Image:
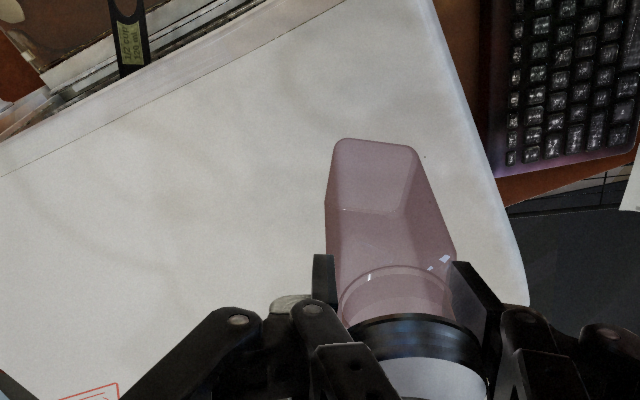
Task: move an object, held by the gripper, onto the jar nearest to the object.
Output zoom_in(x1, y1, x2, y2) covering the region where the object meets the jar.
zoom_in(260, 190, 470, 400)
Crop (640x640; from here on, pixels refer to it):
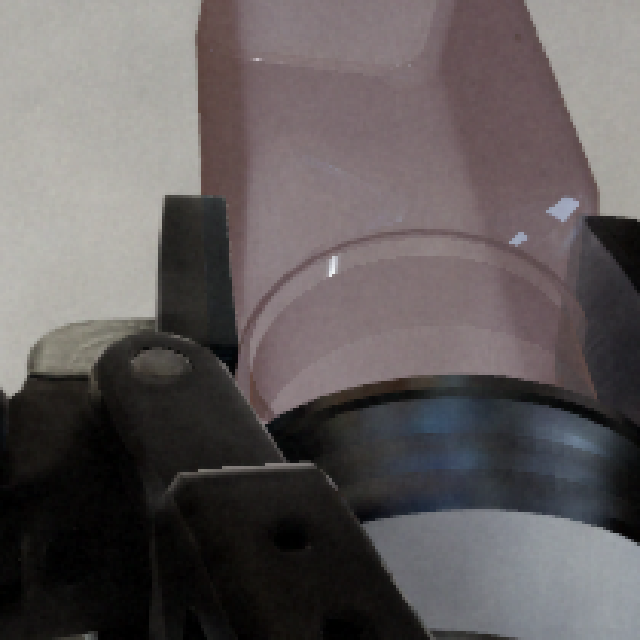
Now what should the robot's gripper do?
Tilt the object's tail end 10° closer to the camera, pivoting on its leading end. Shift the object 7.8 mm farther from the camera. Then guide it straight on.
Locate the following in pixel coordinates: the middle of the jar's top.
[430, 456]
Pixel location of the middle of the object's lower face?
[436, 508]
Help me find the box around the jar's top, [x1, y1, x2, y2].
[256, 327, 606, 570]
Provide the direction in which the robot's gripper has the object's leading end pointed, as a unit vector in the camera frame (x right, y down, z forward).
[0.03, -0.67, 0.74]
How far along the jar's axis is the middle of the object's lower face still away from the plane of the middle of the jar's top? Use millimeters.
13.2 mm
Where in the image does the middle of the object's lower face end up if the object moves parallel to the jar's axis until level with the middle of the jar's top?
[421, 405]
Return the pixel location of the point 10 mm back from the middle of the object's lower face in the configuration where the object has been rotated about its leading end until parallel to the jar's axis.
[449, 598]
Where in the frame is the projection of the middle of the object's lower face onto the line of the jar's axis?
[445, 560]
